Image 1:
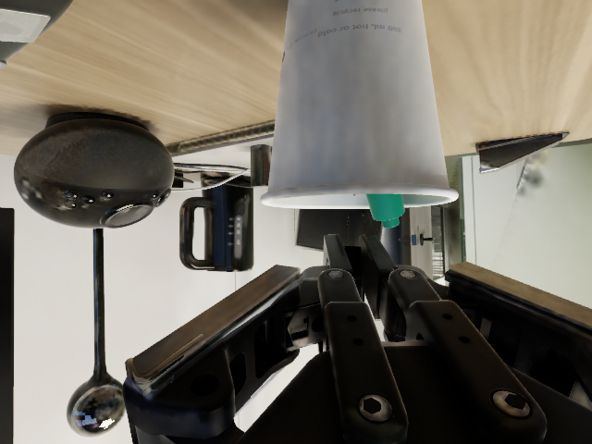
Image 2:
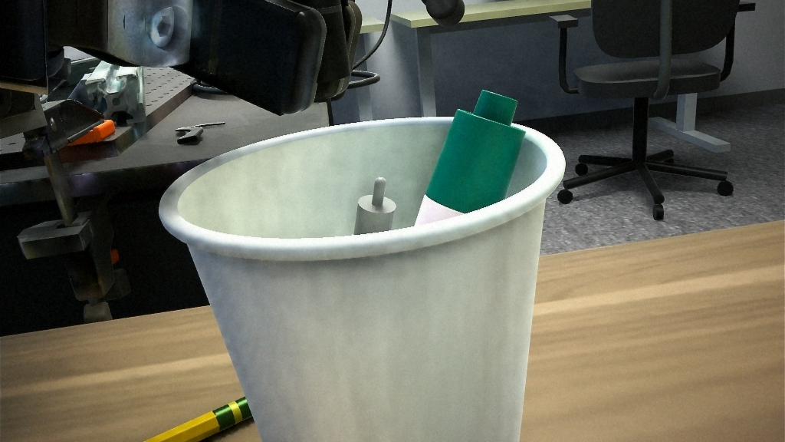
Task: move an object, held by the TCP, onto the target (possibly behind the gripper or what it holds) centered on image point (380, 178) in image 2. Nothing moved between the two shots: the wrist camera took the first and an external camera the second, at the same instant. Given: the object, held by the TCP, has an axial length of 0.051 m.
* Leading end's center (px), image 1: [348, 246]
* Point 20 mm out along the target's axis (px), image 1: [356, 237]
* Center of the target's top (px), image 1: [355, 196]
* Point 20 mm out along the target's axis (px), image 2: [370, 89]
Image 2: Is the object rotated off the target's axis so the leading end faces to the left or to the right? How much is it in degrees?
1° right
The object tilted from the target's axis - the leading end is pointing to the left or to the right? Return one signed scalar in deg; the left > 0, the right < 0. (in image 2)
-1
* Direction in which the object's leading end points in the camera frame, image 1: [-0.01, -1.00, 0.03]
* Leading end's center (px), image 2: [322, 78]
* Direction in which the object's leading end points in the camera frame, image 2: [0.11, 0.92, 0.37]
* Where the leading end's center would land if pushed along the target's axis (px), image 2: [336, 183]
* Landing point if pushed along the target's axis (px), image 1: [347, 194]
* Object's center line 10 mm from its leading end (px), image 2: [315, 29]
